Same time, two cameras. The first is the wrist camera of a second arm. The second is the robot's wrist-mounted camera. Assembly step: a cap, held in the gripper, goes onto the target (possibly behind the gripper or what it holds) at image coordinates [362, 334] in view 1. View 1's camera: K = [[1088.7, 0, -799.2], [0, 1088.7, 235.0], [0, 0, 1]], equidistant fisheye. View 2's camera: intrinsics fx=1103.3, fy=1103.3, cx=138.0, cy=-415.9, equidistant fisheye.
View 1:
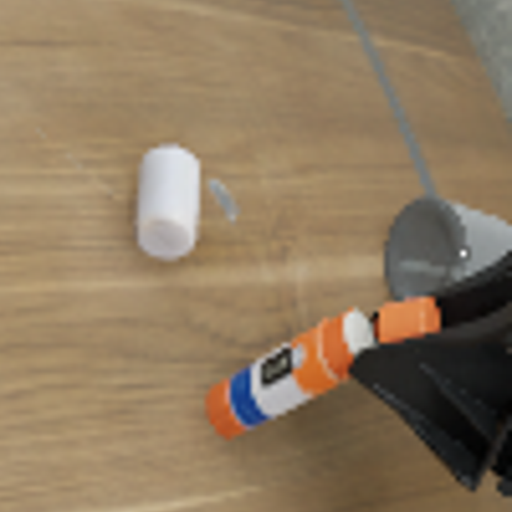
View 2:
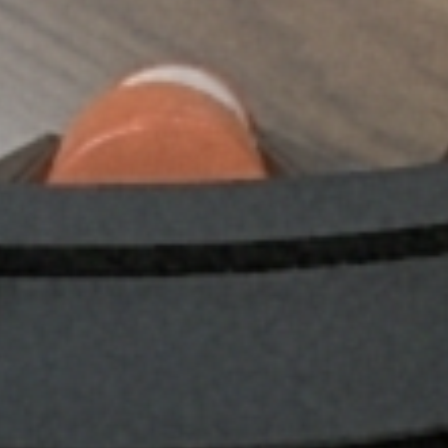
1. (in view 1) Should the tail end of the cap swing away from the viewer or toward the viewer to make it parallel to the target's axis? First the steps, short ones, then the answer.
If it were straight, the cap would be seen about 60° from end-on
It's seen about 70° from end-on
Its tail end leans 70 - 60 = 10° away from the viewer, so its lower end points toward the viewer
=> toward
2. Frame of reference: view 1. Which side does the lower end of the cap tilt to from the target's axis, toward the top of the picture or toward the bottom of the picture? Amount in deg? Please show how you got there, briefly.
Lower end at (387, 338)
20 mm back along its center line: (425, 331)
If it were straight, that would be at (420, 318)
The difference has a component of 14.4 px toward the bottom of the picture
At about 2.44 px/mm, that's 14.4 / 2.44 = 5.9 mm
Its tail end leans asin(5.9 / 20) = 17° that way, so its lower end points toward the top of the picture
=> up, 17°
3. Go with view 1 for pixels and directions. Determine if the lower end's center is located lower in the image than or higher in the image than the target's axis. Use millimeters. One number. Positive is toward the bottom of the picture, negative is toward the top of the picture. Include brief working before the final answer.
Lower end at (387, 338), target at (362, 334)
Gap along the axis ≈ 12.0 mm
Pushed straight on, it lands at (368, 349)
Its miss has a component of 15.9 px toward the bottom of the picture
Scale that way ≈ 2.33 px/mm
Offset = 15.9 / 2.33 = 6.8 mm
=> 6.8
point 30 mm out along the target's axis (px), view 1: (410, 305)
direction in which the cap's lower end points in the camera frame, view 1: [-0.14, 0.18, 0.97]
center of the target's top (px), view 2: (171, 139)
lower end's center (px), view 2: (158, 177)
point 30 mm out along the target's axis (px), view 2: (162, 109)
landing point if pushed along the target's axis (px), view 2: (161, 184)
